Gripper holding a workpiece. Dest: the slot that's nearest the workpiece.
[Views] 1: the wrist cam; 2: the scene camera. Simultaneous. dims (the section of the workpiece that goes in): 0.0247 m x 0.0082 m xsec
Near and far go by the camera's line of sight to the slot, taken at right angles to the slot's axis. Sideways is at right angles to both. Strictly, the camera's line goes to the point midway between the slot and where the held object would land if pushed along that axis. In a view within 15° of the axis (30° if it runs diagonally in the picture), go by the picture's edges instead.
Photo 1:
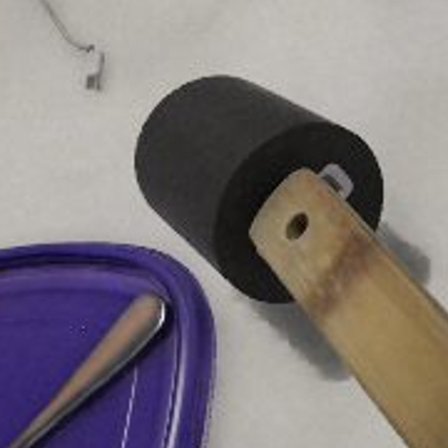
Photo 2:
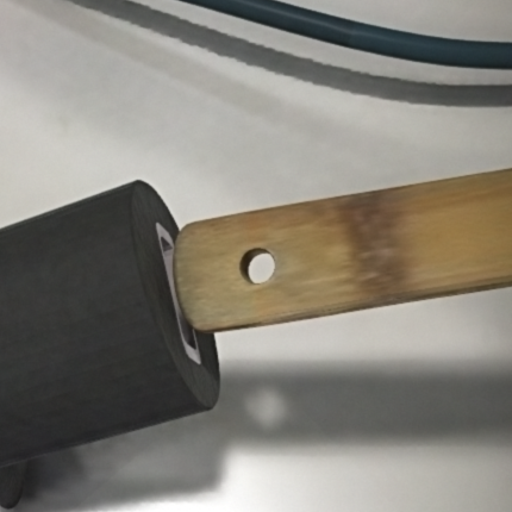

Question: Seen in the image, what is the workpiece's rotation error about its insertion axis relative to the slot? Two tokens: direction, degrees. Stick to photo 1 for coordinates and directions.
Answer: anticlockwise 10

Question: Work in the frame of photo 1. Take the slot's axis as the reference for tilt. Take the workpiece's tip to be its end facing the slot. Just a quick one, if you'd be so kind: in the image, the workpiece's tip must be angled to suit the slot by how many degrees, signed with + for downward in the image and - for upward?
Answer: +9°

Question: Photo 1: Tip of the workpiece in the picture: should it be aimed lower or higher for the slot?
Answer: lower

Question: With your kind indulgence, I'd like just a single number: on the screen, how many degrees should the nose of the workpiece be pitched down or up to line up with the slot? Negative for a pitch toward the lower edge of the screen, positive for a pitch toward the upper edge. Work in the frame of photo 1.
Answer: -9°

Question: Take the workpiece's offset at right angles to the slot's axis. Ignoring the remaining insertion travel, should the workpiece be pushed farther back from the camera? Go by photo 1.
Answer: Yes.
